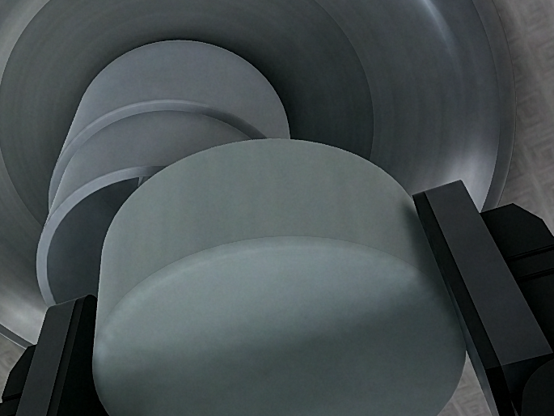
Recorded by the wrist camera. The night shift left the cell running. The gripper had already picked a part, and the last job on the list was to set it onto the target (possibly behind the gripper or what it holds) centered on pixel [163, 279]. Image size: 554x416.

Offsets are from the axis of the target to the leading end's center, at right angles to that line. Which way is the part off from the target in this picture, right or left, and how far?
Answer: Right, 16 mm

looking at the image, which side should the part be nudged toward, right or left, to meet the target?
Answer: left

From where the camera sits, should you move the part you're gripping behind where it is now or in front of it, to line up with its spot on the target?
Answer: Behind

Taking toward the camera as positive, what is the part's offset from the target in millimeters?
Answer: 7 mm

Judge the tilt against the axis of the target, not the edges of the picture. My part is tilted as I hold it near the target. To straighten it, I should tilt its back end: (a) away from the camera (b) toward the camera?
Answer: b

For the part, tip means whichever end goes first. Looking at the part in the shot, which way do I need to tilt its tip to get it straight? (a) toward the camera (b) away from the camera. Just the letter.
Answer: b

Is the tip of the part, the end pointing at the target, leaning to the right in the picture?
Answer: No

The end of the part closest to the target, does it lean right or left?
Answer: It leans left.
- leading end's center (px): [261, 268]
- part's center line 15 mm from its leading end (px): [271, 340]
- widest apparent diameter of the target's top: 261 px
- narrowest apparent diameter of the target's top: 206 px
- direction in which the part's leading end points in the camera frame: [0.02, -0.62, 0.79]
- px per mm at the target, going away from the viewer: 4.6
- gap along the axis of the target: 5 mm
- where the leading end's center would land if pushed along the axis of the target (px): [260, 249]
